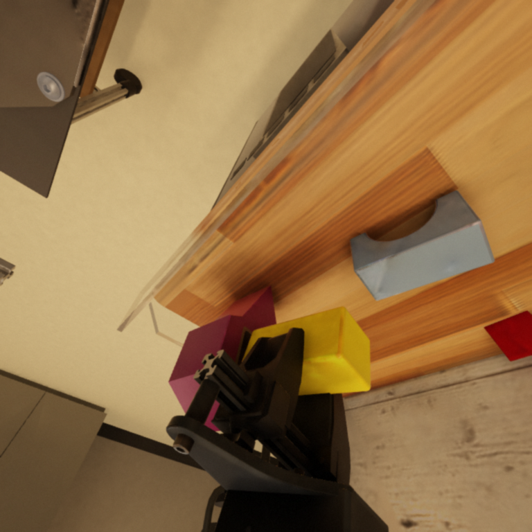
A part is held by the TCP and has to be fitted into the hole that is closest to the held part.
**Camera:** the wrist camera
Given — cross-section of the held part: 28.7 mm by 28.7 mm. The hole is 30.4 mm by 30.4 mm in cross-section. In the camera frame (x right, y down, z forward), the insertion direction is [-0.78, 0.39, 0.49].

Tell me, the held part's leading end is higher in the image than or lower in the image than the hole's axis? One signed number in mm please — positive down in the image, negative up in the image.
-0.2

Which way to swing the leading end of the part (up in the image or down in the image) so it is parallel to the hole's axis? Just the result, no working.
down

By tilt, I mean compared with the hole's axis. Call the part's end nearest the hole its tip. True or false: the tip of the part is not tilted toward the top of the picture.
False

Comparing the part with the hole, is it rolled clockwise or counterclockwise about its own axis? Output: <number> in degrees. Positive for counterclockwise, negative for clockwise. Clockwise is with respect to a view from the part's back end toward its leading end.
-5

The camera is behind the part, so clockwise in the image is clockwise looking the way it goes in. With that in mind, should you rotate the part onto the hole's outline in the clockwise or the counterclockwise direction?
Rotate it in the counterclockwise direction.

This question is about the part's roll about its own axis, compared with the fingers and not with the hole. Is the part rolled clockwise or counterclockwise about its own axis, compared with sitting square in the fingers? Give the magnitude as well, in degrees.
counterclockwise, 6°

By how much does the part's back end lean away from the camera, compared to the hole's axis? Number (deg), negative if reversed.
-3

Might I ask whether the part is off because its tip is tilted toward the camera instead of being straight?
No

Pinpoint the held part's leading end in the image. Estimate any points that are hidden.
(260, 363)

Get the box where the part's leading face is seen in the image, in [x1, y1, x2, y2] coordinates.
[236, 329, 279, 400]

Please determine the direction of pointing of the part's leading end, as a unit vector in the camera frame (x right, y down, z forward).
[-0.76, 0.33, 0.56]

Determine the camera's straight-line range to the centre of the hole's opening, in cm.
17.5 cm

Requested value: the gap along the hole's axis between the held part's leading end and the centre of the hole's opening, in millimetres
2.3 mm

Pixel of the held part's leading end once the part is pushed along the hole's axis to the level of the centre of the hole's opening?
(257, 364)

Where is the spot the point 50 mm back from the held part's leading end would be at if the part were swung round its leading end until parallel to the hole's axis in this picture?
(337, 342)
